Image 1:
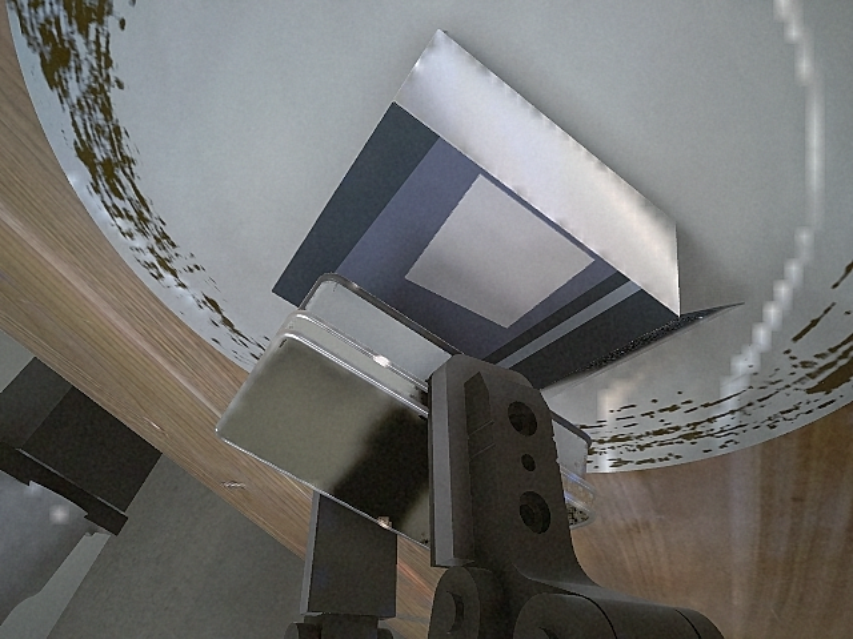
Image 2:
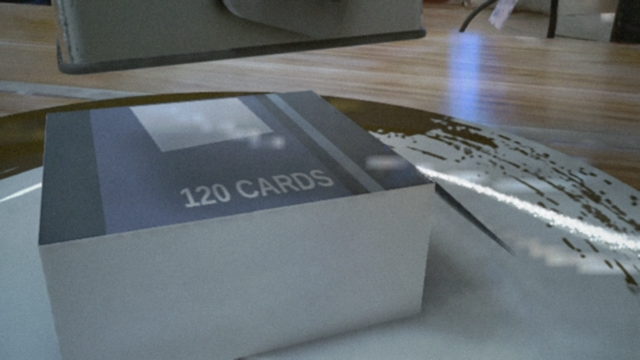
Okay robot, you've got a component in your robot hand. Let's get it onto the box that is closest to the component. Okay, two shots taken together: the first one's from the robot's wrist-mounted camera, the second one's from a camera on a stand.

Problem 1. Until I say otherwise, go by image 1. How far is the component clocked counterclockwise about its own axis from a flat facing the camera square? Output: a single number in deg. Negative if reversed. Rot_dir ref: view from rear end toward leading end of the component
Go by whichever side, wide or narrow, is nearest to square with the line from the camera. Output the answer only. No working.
-20.3
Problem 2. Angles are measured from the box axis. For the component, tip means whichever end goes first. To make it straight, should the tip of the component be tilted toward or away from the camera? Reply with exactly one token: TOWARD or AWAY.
TOWARD
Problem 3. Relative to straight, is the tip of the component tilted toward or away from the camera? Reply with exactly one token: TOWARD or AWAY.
AWAY
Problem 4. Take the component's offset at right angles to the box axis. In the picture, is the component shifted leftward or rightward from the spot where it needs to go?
It's shifted leftward.
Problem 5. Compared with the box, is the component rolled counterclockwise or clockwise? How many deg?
1.5 deg counterclockwise
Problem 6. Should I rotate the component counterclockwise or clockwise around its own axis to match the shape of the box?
Clockwise
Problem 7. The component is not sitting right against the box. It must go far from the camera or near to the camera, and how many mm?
Near to the camera, by 8.9 mm.
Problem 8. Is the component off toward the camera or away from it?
away
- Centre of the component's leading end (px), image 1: x=415, y=404
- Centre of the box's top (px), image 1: x=451, y=304
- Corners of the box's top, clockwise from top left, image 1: x=391, y=98, x=686, y=319, x=486, y=421, x=268, y=292
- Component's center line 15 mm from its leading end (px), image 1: x=397, y=455
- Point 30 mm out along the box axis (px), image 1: x=422, y=396
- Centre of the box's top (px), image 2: x=219, y=142
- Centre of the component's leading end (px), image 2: x=233, y=40
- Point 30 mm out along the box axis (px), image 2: x=213, y=23
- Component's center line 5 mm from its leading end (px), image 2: x=231, y=17
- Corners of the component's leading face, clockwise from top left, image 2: x=56, y=42, x=334, y=18, x=434, y=38, x=59, y=78
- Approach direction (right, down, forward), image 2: [-0.03, 0.91, 0.42]
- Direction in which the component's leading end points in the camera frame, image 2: [0.04, 0.93, 0.37]
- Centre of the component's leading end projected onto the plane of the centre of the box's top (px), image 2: x=237, y=153
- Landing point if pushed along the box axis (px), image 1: x=441, y=323
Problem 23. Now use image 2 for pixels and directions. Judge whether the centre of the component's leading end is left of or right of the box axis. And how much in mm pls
4.3 mm right
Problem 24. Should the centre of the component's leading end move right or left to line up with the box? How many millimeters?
4.3 mm left
